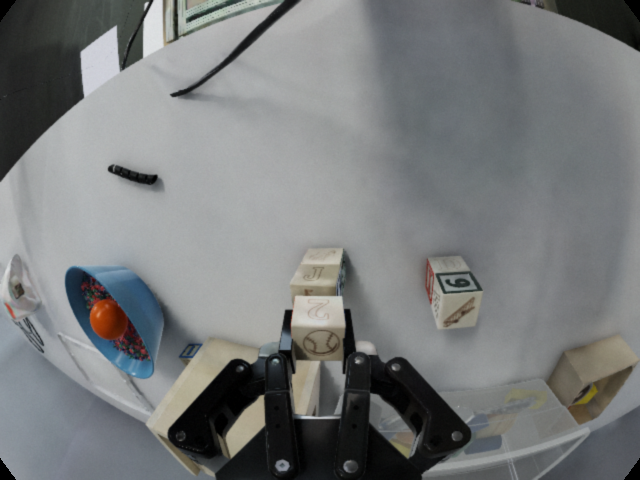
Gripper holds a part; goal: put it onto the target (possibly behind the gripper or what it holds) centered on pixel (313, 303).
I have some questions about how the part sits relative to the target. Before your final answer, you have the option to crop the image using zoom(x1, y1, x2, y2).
zoom(280, 270, 380, 370)
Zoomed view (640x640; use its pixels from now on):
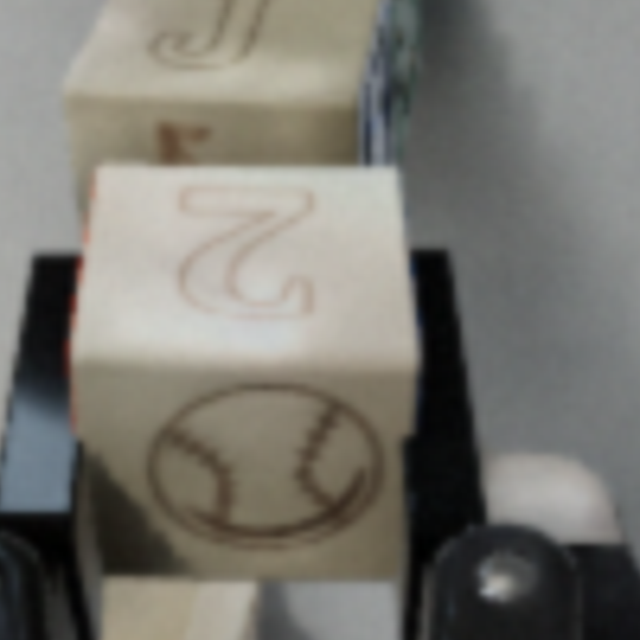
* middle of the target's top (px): [216, 214]
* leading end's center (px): [246, 278]
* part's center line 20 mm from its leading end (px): [245, 406]
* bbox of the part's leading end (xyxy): [96, 157, 400, 384]
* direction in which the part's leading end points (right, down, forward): [0.00, -0.38, 0.93]
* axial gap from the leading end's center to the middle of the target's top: 4.7 mm
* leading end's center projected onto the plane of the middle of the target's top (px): [254, 252]

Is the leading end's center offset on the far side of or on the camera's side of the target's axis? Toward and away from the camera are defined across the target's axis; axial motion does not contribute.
far side

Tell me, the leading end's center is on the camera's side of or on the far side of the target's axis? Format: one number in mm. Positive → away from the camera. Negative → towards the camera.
+3.3

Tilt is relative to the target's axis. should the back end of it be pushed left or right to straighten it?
left

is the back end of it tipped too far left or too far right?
right

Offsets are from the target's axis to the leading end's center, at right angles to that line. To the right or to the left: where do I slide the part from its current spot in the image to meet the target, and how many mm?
To the left, 5.1 mm

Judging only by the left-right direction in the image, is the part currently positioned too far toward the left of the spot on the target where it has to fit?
No

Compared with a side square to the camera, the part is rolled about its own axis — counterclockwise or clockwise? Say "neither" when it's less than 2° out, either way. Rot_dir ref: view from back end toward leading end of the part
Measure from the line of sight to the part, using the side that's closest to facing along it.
neither

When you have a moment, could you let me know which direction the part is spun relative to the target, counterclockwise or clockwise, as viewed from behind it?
Clockwise
